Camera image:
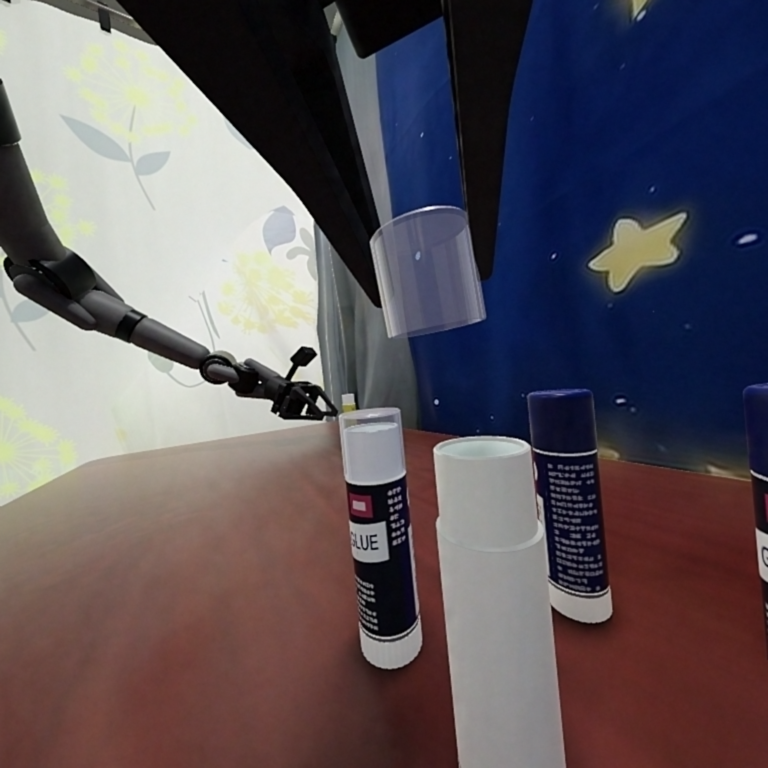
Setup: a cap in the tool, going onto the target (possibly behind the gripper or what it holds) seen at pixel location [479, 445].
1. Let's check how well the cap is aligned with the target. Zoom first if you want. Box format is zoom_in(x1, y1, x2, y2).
zoom_in(270, 130, 650, 510)
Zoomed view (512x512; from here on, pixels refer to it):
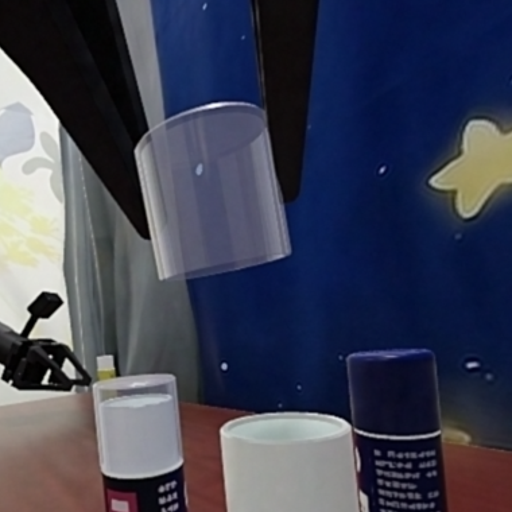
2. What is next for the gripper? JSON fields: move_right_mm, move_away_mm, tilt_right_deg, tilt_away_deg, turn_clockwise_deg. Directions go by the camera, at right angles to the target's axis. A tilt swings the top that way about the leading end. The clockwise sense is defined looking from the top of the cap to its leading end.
{"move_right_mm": 8.0, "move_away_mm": -2.7, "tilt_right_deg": 5, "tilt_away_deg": 5, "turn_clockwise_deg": 0}
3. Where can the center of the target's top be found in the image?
[282, 425]
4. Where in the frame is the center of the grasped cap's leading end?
[223, 268]
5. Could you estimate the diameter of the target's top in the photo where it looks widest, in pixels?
129 px
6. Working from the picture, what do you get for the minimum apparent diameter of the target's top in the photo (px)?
29 px
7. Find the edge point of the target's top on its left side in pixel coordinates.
[220, 427]
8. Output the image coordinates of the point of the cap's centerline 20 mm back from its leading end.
[204, 163]
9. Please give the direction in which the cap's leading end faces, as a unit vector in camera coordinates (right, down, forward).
[0.19, 0.98, 0.08]
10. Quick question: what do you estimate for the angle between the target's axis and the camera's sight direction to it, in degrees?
77°
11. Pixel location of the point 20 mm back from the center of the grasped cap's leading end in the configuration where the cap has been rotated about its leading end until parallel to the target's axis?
[213, 164]
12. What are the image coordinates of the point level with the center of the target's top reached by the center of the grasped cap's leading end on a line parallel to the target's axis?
[238, 423]
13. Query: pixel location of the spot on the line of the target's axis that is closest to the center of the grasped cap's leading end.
[266, 260]
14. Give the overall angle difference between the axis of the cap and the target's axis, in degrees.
7°
